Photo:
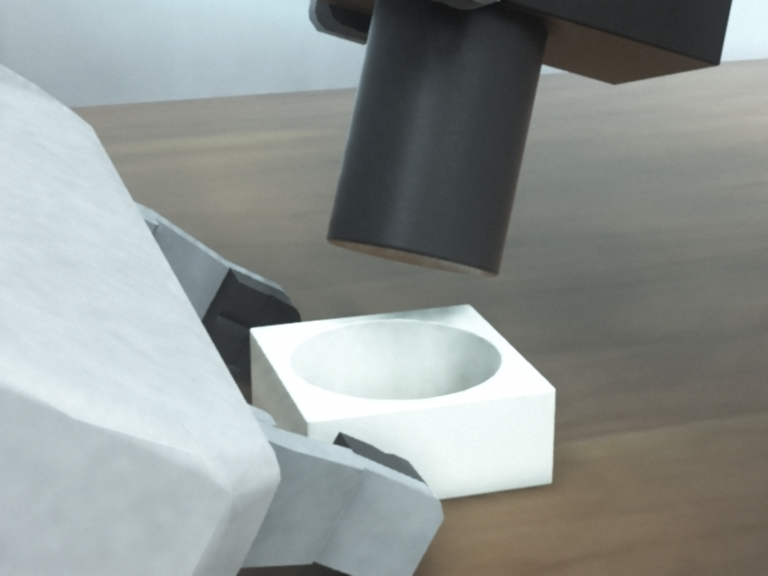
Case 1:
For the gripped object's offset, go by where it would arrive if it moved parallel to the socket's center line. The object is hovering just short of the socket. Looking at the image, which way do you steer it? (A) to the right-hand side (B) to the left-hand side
B

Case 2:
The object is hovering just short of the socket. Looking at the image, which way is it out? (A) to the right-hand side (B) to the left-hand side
A

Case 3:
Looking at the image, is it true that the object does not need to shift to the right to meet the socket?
Yes

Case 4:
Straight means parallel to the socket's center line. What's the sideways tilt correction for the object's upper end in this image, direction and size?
Left, 12°

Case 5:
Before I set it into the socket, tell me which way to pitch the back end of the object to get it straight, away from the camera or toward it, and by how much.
Toward the camera by 22°

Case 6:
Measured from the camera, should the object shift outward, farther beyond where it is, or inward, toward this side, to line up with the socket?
Inward

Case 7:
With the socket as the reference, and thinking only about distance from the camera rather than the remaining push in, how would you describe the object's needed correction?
Closer to the camera

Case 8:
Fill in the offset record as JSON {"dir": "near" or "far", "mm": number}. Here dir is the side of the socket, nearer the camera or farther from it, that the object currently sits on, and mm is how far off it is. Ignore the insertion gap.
{"dir": "far", "mm": 22}
